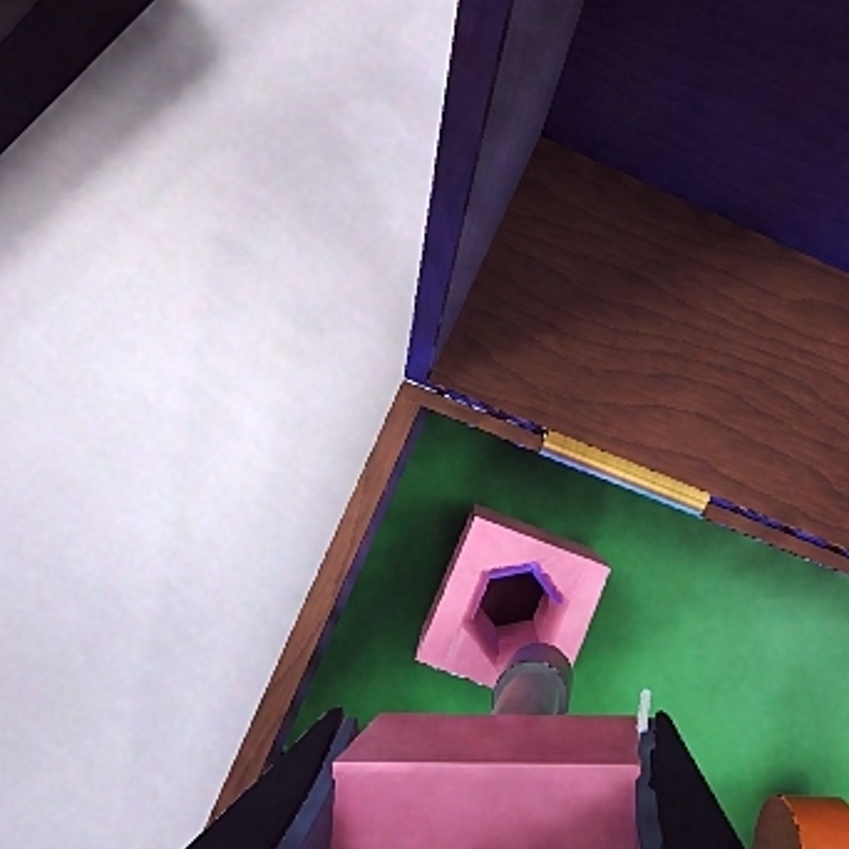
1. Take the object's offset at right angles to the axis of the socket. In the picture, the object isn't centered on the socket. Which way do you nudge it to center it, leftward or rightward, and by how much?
Leftward, 3.2 mm
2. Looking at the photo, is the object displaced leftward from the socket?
No
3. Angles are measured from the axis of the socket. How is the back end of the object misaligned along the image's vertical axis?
Tilted up
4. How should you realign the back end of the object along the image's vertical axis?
Tilt it down
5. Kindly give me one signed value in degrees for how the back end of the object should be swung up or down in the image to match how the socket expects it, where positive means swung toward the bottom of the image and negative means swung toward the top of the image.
+2°
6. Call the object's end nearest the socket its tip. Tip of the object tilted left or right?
Right
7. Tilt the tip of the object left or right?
Left
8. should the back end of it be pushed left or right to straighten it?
right
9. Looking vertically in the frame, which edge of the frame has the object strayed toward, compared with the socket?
The bottom edge
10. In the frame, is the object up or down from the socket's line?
It's down from the line in the frame.
